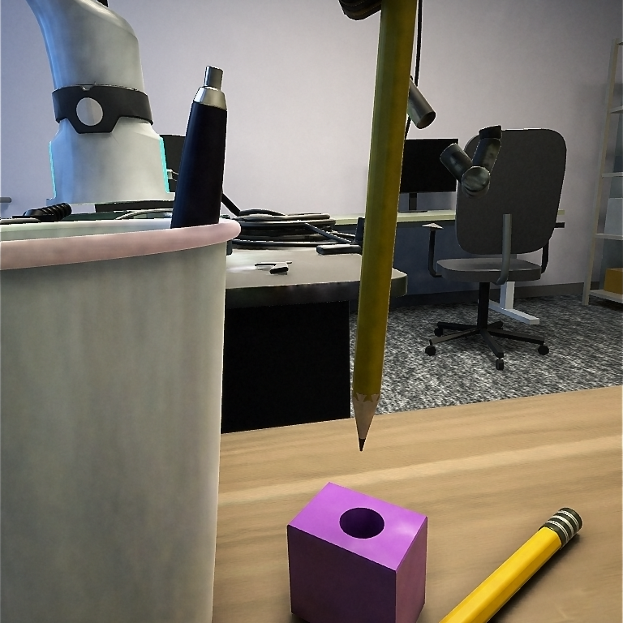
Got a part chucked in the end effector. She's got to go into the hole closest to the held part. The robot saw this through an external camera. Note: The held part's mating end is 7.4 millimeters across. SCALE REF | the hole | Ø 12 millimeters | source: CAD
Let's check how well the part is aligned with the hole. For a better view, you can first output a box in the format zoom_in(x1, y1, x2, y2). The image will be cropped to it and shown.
zoom_in(170, 320, 470, 620)
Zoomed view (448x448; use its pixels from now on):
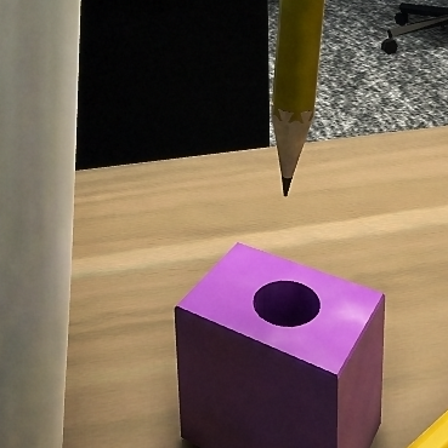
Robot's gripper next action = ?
Tilt the part's upper end 5° left, pivoting on its bottom. Move the part 3 mm toward the camera. Then guide it straight in.
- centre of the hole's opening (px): (286, 302)
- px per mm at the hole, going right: 5.6
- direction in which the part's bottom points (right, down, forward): [-0.05, 0.97, 0.25]
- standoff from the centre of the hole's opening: 20 mm
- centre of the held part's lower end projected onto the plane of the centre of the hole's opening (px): (286, 292)
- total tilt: 5°
